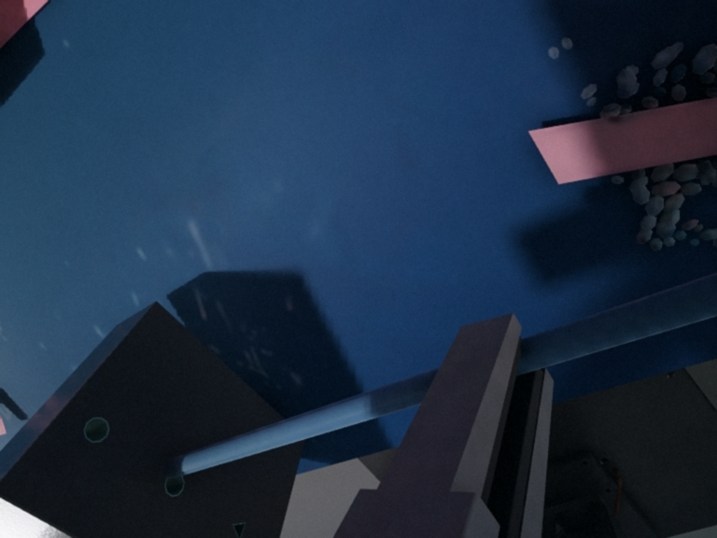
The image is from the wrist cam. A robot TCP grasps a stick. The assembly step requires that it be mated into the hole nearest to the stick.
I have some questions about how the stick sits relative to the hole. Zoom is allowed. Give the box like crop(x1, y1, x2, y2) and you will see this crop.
crop(120, 400, 230, 510)
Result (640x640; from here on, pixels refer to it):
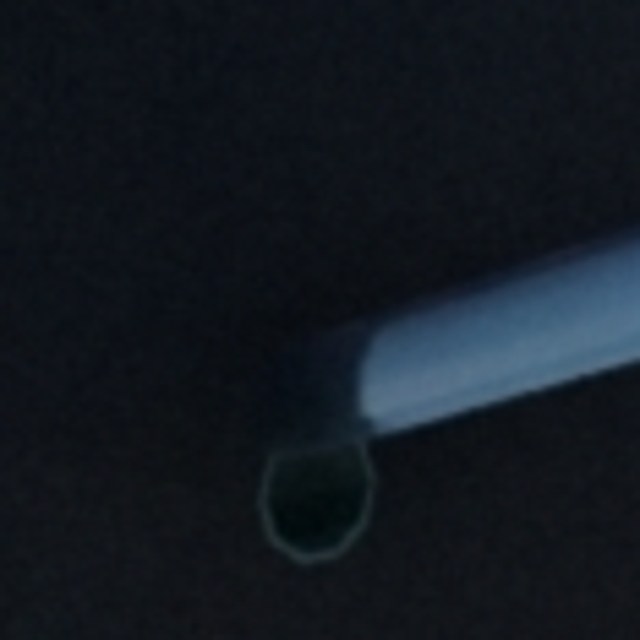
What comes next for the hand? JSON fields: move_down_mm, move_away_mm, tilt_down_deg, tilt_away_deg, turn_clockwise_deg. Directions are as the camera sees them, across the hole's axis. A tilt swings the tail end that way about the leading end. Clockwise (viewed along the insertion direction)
{"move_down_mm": 5.8, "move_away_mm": 2.6, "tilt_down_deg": -1, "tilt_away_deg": 5, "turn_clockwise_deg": 0}
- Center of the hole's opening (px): (318, 490)
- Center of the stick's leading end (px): (297, 400)
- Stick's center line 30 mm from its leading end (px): (582, 309)
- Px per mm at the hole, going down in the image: 16.3
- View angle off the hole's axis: 36.0°
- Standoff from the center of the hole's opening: 3 mm
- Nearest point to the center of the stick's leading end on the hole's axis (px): (344, 482)
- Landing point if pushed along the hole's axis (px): (271, 408)
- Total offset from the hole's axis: 6 mm
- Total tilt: 4.7°
